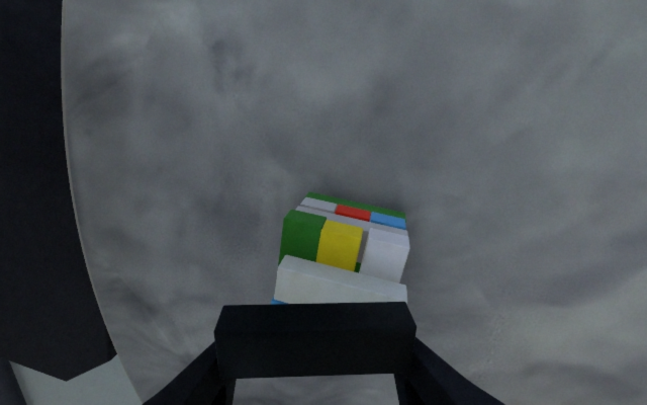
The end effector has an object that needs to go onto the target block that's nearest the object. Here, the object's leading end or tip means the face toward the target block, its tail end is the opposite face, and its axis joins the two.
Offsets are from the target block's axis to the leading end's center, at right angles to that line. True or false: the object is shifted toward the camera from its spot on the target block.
False

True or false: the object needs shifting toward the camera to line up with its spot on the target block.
True

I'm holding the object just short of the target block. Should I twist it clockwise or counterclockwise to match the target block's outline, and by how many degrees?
Clockwise, 8.1 degrees.

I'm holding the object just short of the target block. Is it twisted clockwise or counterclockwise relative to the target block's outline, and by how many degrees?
Counterclockwise, 8.1 degrees.

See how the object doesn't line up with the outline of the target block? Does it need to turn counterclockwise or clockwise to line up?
clockwise

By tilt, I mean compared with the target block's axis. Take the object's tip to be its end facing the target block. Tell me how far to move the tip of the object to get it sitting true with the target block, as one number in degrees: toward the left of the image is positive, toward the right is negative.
-13.7°

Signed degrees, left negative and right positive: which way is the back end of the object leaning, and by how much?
+13.7°
